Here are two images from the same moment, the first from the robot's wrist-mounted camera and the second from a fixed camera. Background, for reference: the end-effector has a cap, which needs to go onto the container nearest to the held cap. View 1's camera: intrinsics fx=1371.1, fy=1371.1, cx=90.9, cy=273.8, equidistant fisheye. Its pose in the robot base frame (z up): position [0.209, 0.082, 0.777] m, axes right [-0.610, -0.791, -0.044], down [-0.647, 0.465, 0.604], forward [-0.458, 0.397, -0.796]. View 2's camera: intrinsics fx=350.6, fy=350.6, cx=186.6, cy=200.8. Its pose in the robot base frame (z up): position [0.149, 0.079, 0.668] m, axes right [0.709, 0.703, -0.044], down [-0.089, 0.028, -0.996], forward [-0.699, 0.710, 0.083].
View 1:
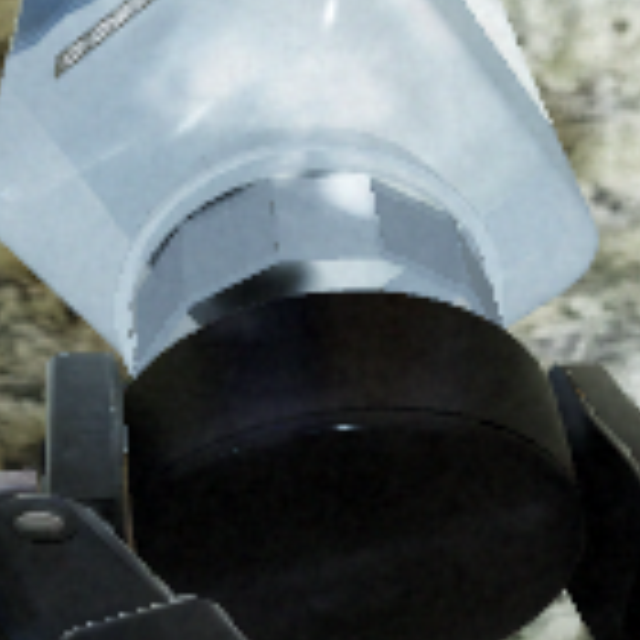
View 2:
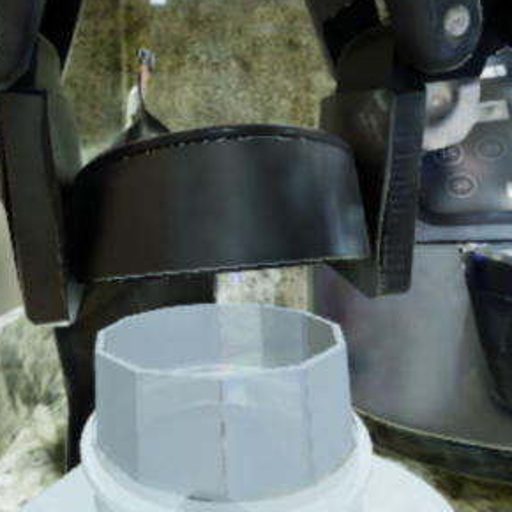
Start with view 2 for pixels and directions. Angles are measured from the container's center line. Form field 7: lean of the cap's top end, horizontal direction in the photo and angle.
Left, 3.0°
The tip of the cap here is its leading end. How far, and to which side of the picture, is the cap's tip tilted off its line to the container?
3.0° to the right
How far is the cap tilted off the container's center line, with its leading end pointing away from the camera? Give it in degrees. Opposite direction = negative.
-7.8
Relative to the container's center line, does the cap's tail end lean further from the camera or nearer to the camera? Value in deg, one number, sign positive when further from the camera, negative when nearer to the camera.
7.8
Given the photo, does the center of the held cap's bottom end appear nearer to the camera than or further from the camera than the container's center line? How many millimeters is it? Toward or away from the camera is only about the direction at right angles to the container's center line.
nearer, 3.7 mm
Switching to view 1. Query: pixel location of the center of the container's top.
(324, 402)
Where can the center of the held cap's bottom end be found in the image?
(333, 446)
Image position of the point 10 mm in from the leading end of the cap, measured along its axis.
(341, 514)
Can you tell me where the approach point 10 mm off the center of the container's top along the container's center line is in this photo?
(331, 457)
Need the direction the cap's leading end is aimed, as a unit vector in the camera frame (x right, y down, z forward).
[0.02, -0.71, 0.70]
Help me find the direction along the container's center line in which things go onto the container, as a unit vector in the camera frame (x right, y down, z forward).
[0.04, -0.60, 0.80]
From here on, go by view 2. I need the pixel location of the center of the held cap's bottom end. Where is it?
(218, 272)
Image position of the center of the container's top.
(215, 328)
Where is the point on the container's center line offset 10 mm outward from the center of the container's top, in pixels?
(213, 279)
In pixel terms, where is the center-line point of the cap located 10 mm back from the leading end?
(213, 222)
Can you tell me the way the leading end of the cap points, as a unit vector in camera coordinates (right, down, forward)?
[0.08, 0.97, -0.22]
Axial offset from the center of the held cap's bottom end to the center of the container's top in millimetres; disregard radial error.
11.9 mm
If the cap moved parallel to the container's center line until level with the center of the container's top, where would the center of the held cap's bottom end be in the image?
(221, 333)
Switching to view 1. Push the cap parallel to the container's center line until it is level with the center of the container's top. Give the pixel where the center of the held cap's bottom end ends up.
(325, 380)
